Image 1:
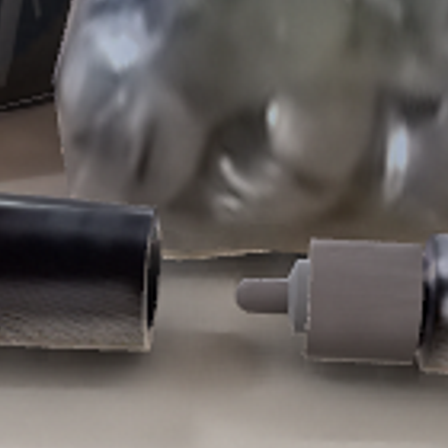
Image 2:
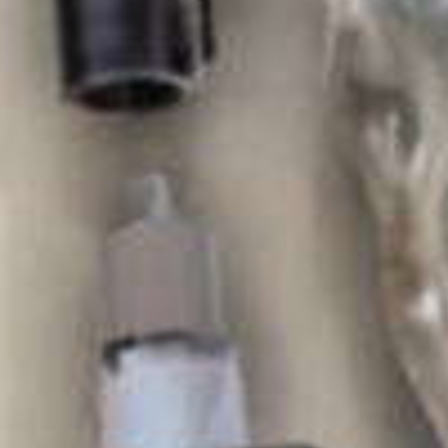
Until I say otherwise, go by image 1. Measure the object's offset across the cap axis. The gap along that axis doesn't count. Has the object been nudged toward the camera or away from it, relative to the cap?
Away from it
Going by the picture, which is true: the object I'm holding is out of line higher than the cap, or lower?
lower
